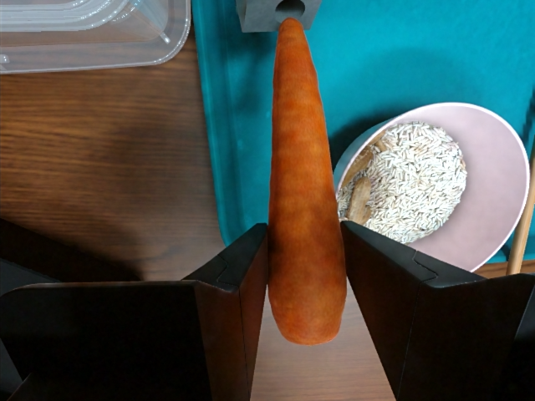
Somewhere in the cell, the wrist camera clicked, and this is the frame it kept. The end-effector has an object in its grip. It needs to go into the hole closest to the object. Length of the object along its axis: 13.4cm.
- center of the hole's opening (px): (289,11)
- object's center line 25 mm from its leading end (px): (293,72)
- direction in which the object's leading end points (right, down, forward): [-0.04, -0.99, 0.16]
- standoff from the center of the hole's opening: 0.0021 m
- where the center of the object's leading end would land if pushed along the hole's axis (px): (288,15)
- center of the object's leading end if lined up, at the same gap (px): (290,15)
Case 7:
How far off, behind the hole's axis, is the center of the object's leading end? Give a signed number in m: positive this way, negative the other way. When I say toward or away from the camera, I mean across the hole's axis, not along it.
0.0024
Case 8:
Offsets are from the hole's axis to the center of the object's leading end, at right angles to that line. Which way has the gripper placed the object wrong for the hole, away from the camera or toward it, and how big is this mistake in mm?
Away from the camera, 2.4 mm.
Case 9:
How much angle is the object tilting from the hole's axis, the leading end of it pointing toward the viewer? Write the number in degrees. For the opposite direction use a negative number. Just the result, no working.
-2.4
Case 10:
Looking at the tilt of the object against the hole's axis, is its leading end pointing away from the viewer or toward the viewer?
away
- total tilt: 9.0°
